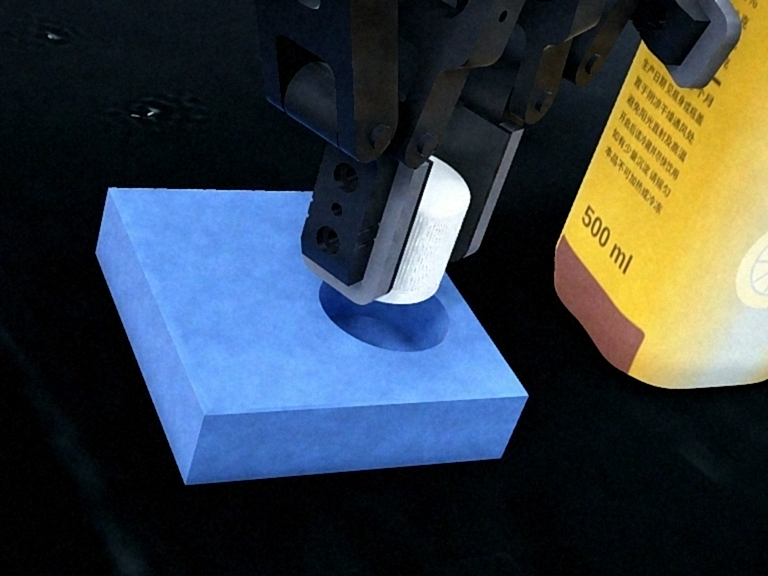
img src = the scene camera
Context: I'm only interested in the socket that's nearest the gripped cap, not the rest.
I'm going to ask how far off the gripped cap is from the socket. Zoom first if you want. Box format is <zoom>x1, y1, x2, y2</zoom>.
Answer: <zoom>270, 110, 520, 360</zoom>
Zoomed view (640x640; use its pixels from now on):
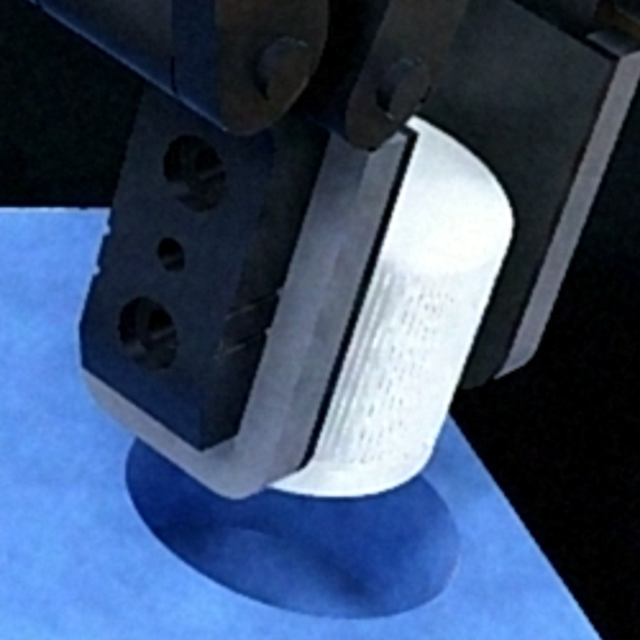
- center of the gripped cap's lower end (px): (282, 399)
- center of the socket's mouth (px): (294, 506)
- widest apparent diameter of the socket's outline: 349 px
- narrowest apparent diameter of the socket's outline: 194 px
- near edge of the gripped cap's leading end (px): (252, 482)
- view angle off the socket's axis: 56°
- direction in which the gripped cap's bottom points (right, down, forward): [-0.27, 0.79, 0.55]
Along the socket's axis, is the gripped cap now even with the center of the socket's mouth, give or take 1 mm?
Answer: no
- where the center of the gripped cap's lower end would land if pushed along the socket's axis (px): (258, 469)
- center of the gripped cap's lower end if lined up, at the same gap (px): (319, 436)
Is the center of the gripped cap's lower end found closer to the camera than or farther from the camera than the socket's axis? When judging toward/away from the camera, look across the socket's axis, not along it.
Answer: farther
